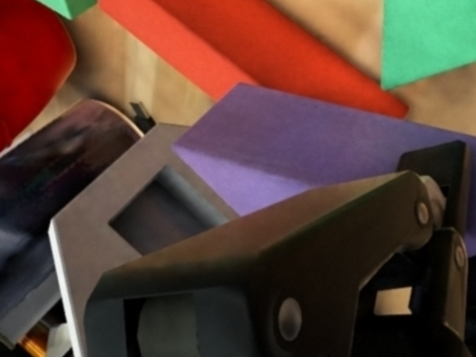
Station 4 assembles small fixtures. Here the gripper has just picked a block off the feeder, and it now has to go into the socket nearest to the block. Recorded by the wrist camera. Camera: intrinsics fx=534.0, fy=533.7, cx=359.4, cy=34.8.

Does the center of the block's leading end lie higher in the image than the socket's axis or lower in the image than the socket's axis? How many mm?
3 mm higher

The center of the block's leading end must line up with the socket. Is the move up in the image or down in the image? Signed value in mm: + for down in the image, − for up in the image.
3

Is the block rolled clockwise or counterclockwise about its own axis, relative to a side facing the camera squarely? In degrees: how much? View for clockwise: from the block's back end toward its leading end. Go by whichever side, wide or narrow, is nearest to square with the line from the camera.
18° counterclockwise

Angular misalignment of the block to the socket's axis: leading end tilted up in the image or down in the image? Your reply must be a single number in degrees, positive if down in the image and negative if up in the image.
7

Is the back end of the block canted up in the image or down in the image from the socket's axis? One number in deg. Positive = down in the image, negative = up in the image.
-7

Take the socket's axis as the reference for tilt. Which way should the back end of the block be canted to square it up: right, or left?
It should be canted left.

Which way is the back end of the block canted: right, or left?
It's canted right.

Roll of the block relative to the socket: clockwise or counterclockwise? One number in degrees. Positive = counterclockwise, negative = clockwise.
0
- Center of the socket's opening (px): (193, 243)
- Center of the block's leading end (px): (280, 187)
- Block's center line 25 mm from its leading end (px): (320, 161)
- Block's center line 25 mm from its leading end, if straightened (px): (309, 169)
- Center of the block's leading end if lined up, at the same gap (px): (270, 194)
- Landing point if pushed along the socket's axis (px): (201, 237)
